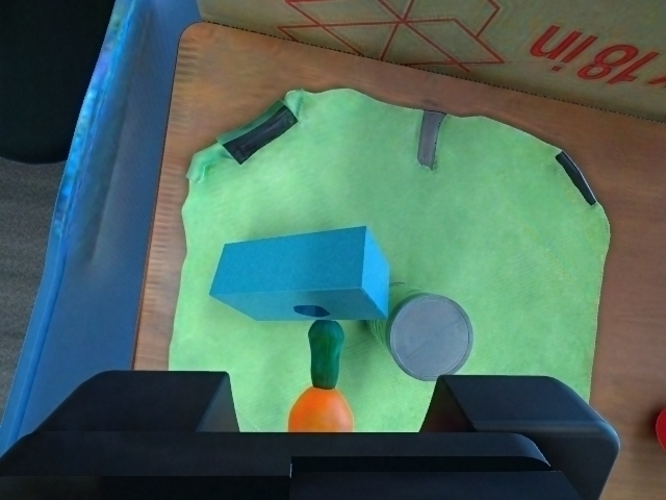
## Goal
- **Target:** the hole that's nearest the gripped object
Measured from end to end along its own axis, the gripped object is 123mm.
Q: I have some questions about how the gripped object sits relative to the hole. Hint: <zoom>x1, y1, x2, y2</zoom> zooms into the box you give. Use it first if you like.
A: <zoom>230, 270, 450, 490</zoom>
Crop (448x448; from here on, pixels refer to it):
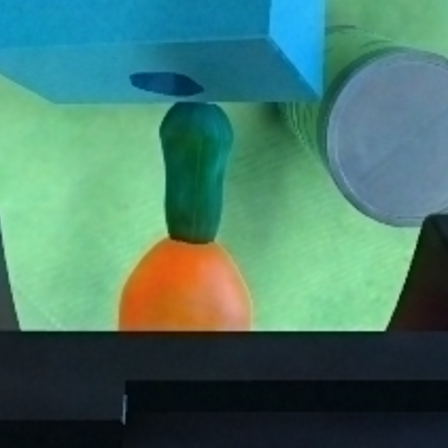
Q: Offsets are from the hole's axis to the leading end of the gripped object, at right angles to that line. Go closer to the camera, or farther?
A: Farther.
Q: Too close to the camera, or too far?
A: Too close.
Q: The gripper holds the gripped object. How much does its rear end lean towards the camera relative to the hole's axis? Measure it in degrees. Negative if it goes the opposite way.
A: -15.3
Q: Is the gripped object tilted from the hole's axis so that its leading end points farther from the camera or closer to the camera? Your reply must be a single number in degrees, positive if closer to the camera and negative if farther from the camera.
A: +15.3
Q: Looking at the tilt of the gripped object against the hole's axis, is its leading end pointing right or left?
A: left
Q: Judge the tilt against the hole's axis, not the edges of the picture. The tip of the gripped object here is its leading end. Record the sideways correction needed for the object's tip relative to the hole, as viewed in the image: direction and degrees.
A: Right, 4.6°
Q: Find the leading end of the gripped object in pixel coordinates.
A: (197, 101)
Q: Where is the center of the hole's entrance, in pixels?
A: (166, 84)
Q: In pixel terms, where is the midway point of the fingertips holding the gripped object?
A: (178, 357)
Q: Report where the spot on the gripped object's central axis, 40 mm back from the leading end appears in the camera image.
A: (187, 287)
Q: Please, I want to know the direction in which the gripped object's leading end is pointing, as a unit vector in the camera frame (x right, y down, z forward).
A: [0.05, -0.97, 0.22]
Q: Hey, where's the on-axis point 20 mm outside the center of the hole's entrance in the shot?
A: (154, 166)
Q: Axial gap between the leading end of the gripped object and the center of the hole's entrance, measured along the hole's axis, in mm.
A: 5.7 mm
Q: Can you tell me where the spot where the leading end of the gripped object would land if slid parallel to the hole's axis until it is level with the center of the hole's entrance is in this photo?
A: (200, 78)
